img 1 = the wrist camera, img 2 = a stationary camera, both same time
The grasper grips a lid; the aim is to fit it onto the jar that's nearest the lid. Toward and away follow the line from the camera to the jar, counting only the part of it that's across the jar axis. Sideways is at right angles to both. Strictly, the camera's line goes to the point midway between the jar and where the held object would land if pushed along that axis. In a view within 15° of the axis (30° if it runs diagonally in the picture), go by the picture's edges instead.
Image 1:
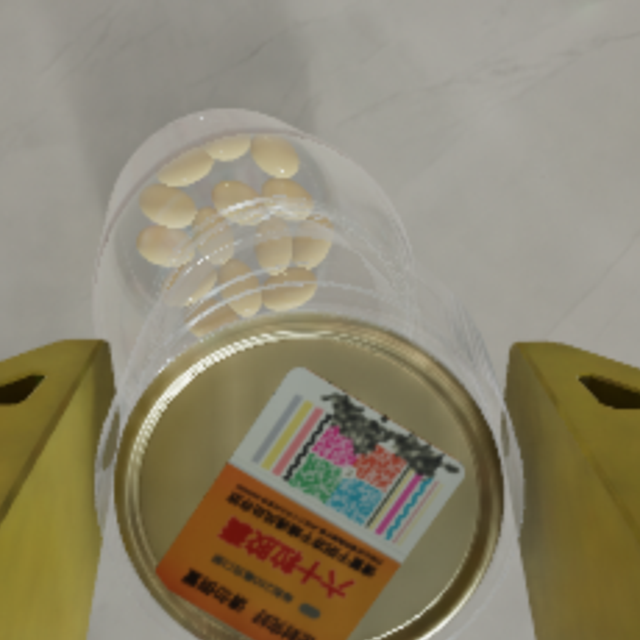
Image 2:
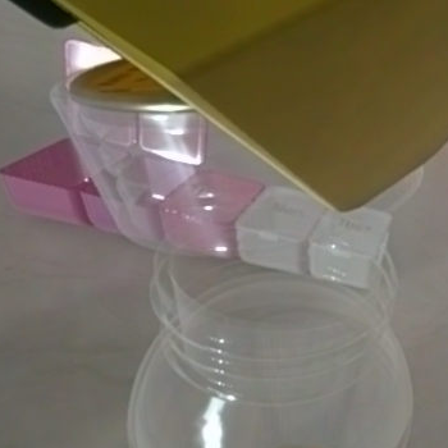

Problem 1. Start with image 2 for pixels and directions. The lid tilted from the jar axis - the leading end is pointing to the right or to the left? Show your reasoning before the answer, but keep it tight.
Leading end at (281, 182)
10 mm back along its center line: (258, 106)
If it were straight, that would be at (280, 109)
The difference has a component of 22.7 px to the left
At about 8.9 px/mm, that's 22.7 / 8.9 = 2.6 mm
Its tail end leans asin(2.6 / 10) = 15° that way, so its leading end points to the right
Answer: right
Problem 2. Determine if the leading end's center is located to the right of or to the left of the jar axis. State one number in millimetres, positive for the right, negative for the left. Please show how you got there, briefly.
Leading end at (281, 182), jar at (284, 256)
Gap along the axis ≈ 12.3 mm
Pushed straight on, it lands at (282, 255)
Its miss has a component of 1.7 px to the left
Scale that way ≈ 7.1 px/mm
Offset = 1.7 / 7.1 = 0.2 mm
Answer: -0.2
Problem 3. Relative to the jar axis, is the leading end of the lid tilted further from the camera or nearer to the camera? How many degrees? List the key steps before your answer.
If it were straight, the lid would be seen about 62° from end-on
It's seen about 69° from end-on
Its tail end leans 69 - 62 = 7° further from the camera, so its leading end points nearer to the camera
Answer: 7 deg nearer
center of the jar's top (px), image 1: (293, 363)
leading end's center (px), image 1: (310, 403)
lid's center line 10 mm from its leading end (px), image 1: (308, 464)
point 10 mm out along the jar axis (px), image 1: (309, 394)
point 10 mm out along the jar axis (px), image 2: (283, 198)
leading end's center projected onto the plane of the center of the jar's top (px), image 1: (291, 365)
